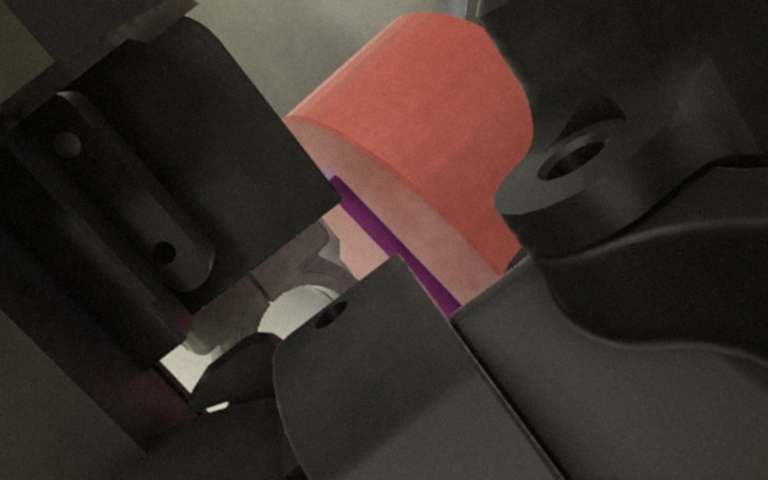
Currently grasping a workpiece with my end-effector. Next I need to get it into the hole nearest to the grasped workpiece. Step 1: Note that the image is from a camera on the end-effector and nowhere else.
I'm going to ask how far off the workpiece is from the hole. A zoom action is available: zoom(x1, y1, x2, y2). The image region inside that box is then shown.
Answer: zoom(230, 70, 550, 390)
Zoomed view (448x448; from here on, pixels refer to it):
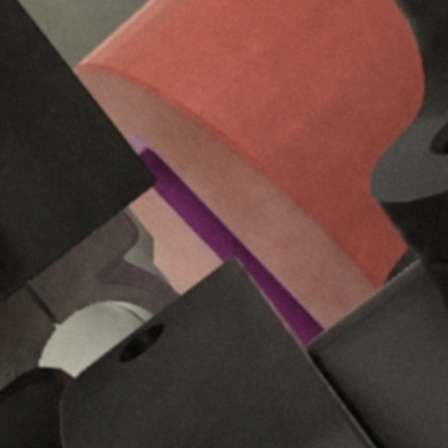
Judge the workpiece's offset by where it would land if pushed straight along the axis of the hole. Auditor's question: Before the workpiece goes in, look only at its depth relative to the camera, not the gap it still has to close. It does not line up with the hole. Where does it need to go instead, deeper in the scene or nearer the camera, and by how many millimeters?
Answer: Nearer the camera, 4 mm
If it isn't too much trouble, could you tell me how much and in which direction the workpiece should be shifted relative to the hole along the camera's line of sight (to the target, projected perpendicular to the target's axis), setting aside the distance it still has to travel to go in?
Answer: 4 mm toward the camera
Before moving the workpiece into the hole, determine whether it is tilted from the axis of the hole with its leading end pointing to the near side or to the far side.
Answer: Far side
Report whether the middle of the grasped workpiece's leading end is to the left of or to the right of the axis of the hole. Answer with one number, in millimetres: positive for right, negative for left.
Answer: -6
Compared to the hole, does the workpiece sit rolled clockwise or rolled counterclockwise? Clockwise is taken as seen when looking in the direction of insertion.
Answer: Clockwise
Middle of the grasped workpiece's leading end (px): (180, 294)
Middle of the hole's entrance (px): (250, 272)
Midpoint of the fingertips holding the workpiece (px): (74, 366)
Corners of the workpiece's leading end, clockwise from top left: (78, 184), (110, 178), (281, 403), (240, 394)
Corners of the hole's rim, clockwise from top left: (147, 143), (381, 388), (340, 383), (130, 165)
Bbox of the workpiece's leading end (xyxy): [78, 178, 281, 403]
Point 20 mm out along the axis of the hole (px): (164, 360)
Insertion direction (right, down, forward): [0.69, -0.69, 0.23]
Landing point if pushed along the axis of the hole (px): (222, 252)
